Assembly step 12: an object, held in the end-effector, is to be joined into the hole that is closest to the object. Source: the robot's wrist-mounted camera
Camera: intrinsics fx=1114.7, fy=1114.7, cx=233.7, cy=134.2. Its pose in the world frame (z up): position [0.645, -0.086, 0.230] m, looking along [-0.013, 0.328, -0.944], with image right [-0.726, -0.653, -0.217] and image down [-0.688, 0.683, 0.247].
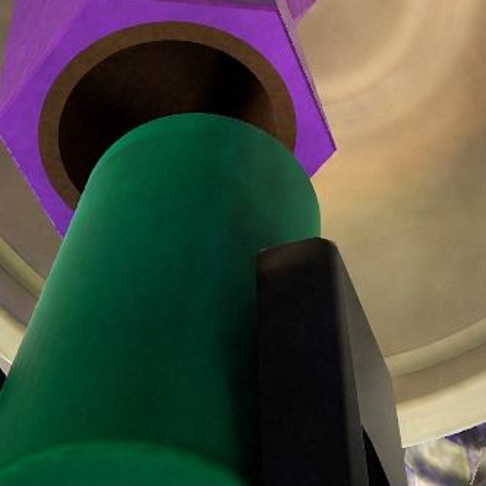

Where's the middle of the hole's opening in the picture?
(168, 139)
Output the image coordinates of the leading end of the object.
(201, 221)
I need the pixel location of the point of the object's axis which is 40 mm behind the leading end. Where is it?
(161, 433)
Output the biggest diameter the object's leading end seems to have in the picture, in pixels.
239 px
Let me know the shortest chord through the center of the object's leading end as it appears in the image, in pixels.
209 px
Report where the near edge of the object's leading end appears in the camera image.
(192, 111)
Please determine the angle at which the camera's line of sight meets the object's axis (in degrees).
29°
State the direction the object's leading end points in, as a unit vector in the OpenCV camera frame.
[0.06, -0.41, 0.91]
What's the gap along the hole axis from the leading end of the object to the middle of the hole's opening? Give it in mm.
20 mm
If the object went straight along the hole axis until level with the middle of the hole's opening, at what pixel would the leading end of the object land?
(191, 139)
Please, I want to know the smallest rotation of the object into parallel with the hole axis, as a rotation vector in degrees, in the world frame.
[1, -11, 0]
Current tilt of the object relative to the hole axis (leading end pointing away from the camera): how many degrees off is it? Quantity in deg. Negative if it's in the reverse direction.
7
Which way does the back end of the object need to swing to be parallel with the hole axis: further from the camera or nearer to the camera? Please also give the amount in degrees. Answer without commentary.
further, 7°
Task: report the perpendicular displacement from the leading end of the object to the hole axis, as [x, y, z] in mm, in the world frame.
[2.2, 1.9, 1.0]
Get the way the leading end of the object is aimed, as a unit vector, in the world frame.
[0.22, -0.02, -0.97]
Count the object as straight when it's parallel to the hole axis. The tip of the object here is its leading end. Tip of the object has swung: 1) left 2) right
2
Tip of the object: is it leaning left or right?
Right.
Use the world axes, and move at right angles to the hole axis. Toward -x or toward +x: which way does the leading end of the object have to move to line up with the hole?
+x
